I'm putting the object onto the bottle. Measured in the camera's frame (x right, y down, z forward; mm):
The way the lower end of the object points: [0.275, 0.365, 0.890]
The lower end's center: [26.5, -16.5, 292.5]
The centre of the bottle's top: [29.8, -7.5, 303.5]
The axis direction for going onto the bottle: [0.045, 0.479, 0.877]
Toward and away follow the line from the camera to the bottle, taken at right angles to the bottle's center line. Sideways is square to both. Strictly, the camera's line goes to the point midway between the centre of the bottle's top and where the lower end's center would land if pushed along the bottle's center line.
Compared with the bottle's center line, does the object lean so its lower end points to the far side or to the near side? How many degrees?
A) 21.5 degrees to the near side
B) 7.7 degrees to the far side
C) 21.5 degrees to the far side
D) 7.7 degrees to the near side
B
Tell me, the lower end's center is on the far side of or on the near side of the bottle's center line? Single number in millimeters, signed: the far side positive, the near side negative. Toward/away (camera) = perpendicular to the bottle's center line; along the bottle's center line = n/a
2.4
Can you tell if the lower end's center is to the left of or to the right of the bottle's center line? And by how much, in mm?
left, 2.9 mm
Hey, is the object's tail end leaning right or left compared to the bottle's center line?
left
